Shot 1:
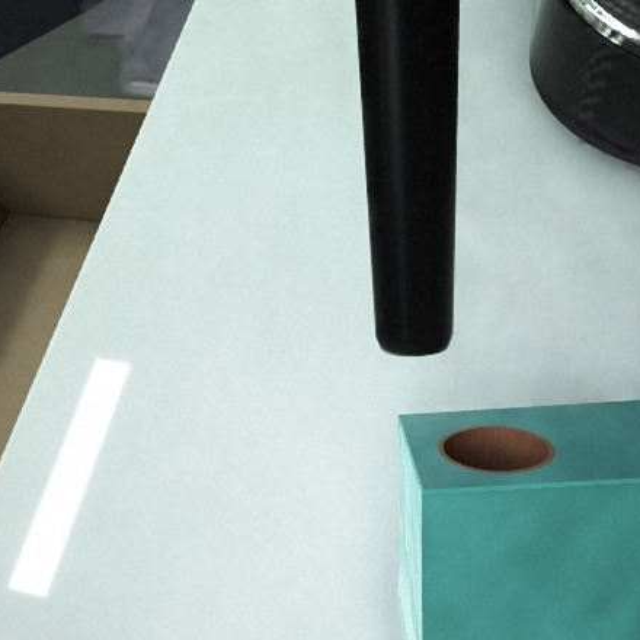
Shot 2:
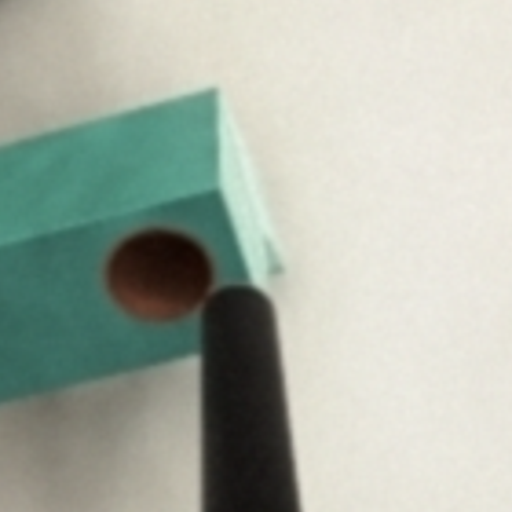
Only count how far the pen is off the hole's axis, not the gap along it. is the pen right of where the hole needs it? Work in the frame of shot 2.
yes
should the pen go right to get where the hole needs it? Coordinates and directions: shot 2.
no
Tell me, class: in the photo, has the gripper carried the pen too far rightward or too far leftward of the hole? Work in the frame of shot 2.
It has carried it too far rightward.
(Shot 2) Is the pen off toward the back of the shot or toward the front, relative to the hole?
Toward the front
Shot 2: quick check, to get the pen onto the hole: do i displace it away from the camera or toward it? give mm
away from the camera, 6 mm
